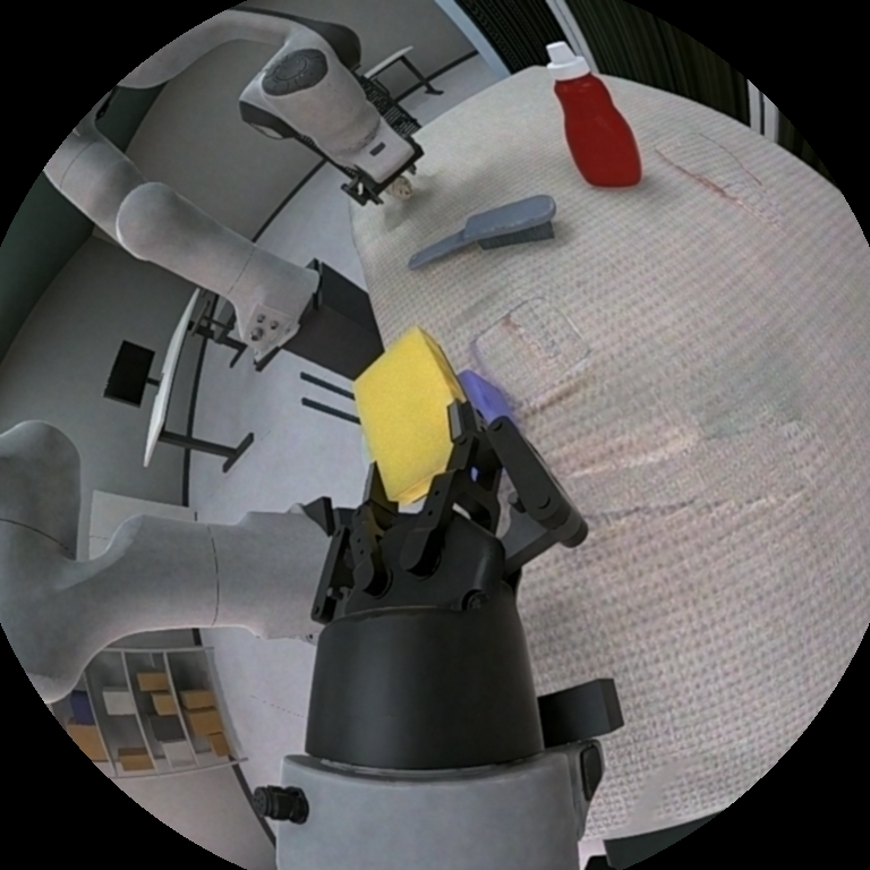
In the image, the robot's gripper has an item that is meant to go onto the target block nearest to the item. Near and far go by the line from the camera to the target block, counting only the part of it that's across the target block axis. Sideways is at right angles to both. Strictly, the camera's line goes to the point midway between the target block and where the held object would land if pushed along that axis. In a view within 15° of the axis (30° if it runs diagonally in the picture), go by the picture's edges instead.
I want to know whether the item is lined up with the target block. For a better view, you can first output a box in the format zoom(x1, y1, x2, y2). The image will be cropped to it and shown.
zoom(330, 300, 590, 560)
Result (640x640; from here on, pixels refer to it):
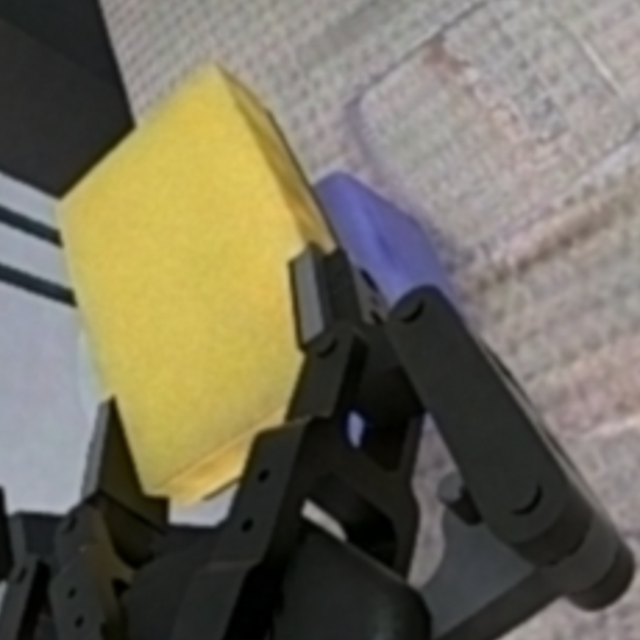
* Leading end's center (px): (239, 295)
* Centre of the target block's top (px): (283, 316)
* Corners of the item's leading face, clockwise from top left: (120, 237), (272, 108), (406, 377), (204, 504)
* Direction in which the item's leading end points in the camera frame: [0.58, 0.24, 0.78]
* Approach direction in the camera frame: [0.56, 0.23, 0.79]
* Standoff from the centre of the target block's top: 14.8 mm
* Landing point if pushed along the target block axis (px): (268, 308)
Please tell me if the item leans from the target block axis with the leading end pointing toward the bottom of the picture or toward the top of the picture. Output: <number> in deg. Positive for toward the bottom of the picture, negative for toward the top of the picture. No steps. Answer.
0.3
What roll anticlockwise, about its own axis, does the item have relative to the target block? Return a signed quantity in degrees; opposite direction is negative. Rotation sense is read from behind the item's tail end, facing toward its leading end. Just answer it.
2.7
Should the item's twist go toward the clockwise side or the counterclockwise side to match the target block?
clockwise
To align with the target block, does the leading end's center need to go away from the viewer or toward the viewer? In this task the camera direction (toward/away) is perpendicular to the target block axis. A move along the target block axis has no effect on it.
Toward
